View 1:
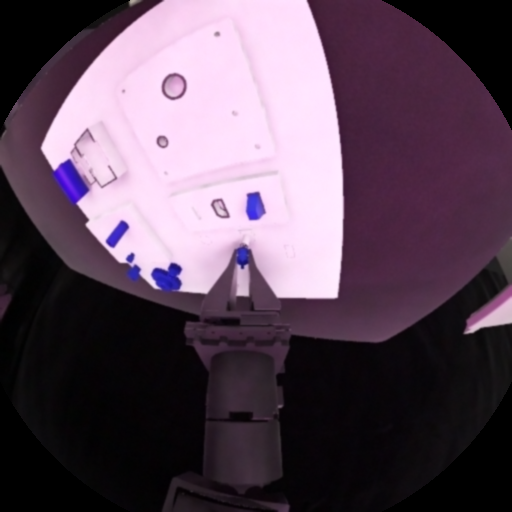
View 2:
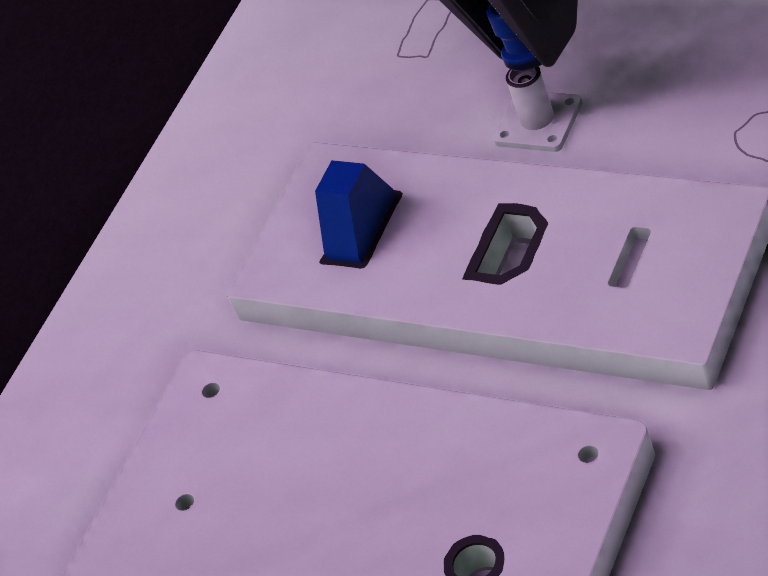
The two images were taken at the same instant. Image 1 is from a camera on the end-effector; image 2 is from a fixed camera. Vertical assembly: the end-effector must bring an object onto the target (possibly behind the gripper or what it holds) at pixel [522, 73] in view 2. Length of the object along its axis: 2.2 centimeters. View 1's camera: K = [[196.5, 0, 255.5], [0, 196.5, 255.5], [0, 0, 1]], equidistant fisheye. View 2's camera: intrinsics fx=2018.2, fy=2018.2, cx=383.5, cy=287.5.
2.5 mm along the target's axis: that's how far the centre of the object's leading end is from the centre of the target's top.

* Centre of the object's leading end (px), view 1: [242, 250]
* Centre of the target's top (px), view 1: [243, 246]
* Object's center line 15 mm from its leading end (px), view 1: [242, 262]
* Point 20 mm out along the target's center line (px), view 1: [239, 261]
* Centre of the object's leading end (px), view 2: [532, 55]
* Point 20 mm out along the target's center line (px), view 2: [501, 10]
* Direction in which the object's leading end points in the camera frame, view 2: [0.37, 0.76, 0.53]
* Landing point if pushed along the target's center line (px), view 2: [535, 62]
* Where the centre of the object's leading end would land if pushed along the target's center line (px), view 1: [243, 248]
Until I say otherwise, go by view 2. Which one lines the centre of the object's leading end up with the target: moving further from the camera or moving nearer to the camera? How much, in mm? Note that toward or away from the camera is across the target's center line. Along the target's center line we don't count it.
Nearer, 2.2 mm
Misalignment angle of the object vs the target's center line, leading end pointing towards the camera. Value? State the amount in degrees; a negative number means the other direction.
13
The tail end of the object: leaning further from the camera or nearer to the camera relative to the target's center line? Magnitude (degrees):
Further, 13°
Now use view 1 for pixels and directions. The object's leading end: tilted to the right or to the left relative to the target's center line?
Left
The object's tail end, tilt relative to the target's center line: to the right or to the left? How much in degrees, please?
Right, 13°
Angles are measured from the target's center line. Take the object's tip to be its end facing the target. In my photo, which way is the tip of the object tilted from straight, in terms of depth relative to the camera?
Toward the camera
